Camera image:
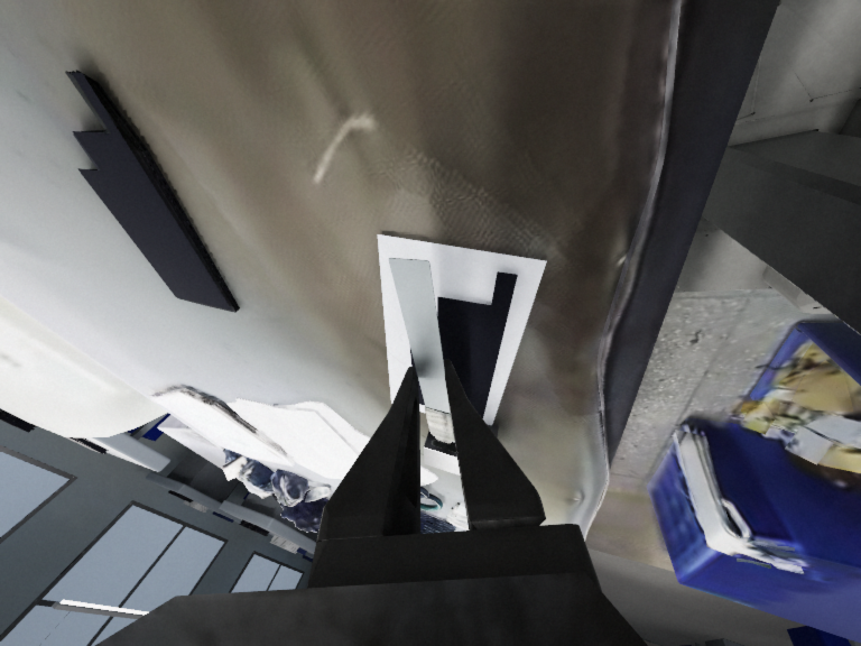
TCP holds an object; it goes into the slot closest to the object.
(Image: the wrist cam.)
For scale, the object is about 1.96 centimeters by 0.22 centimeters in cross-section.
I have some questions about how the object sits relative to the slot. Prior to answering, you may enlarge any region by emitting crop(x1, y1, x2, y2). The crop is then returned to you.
crop(390, 370, 510, 490)
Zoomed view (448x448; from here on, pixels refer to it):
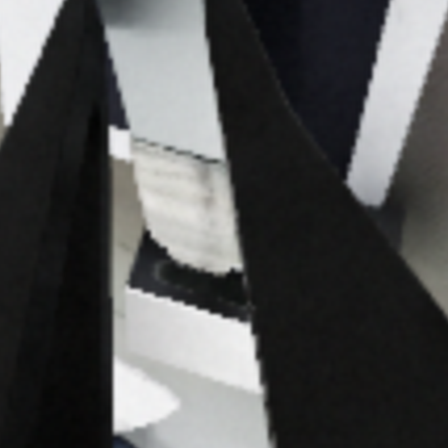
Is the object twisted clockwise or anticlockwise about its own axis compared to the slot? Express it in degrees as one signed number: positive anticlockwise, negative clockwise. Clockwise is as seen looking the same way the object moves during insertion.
-3
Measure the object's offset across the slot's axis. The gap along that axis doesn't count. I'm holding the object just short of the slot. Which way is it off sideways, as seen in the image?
Left.
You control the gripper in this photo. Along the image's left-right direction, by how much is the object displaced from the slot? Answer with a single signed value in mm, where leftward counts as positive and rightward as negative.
+2.0 mm
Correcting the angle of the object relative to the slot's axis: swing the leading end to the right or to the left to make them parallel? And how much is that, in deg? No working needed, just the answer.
7° left
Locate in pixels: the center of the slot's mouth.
[209, 284]
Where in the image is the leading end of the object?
[200, 264]
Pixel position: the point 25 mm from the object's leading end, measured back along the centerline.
[188, 202]
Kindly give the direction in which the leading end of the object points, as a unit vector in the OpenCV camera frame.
[0.12, 0.75, 0.65]
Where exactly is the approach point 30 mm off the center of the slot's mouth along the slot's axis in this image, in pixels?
[214, 213]
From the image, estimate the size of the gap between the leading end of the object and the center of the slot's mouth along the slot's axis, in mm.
9.1
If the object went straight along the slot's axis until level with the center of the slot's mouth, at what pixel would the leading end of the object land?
[199, 284]
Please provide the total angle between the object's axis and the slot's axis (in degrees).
7
